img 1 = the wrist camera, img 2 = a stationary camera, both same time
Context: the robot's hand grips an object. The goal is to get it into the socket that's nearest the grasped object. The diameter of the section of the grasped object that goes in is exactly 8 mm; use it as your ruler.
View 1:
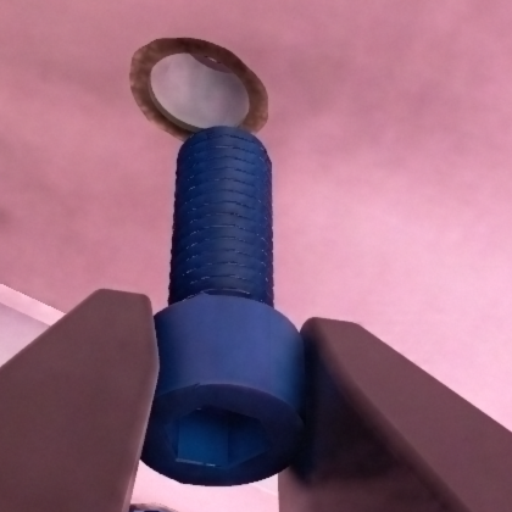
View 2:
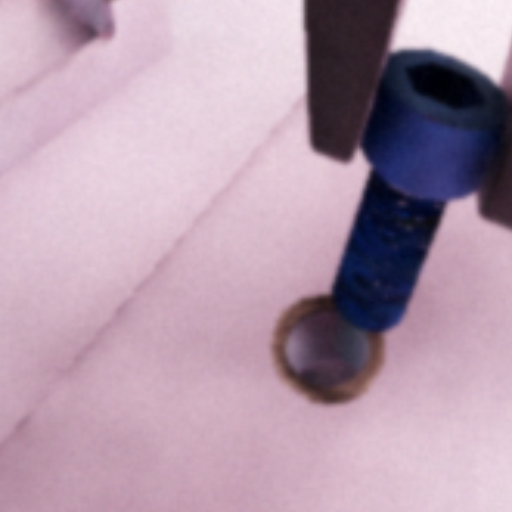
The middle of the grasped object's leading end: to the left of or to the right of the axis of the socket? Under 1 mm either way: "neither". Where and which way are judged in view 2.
right

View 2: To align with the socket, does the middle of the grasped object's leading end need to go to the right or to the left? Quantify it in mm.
4.4 mm left

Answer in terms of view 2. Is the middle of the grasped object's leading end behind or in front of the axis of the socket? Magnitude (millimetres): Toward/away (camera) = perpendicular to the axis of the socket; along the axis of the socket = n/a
0.5 mm in front

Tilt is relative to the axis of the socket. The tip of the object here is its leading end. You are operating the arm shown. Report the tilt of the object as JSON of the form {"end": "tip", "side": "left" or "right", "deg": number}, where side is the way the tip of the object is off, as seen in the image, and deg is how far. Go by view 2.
{"end": "tip", "side": "left", "deg": 15}

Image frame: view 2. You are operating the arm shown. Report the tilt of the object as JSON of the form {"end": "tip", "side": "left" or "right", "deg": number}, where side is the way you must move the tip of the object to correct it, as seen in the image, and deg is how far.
{"end": "tip", "side": "right", "deg": 15}

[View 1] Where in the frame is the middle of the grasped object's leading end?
[224, 161]

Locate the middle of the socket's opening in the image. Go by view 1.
[198, 94]

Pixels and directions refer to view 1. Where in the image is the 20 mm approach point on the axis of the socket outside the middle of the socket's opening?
[126, 258]

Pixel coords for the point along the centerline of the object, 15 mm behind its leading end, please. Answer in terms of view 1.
[221, 296]

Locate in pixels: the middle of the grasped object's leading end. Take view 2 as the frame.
[367, 300]

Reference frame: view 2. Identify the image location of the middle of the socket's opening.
[327, 344]

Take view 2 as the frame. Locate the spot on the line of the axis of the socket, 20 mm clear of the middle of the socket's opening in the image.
[323, 204]

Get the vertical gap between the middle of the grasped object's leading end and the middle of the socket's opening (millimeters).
7.4

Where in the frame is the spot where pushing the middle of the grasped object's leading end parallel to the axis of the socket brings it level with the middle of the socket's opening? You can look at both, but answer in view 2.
[367, 348]

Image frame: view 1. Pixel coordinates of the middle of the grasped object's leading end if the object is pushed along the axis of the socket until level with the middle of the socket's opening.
[246, 105]
